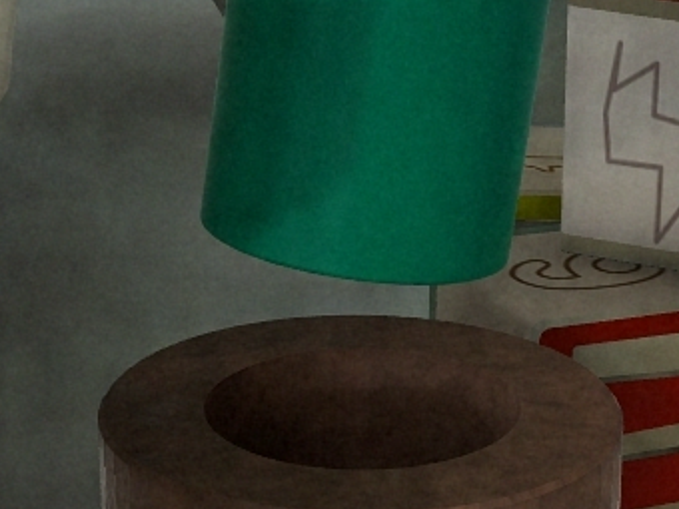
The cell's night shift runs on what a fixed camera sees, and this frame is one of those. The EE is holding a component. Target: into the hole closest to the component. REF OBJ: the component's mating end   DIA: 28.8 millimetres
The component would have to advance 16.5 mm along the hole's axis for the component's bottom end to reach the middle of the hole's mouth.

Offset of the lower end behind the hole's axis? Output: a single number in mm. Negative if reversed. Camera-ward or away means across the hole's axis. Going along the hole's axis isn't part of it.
0
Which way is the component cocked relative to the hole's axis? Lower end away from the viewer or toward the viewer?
Toward
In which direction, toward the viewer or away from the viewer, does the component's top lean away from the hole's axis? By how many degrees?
Away, 5°
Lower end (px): (355, 240)
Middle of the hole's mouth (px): (363, 405)
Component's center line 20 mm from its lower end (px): (384, 25)
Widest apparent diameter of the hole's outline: 317 px
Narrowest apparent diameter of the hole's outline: 122 px
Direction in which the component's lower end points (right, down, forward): [-0.17, 0.92, 0.34]
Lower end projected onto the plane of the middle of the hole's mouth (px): (355, 406)
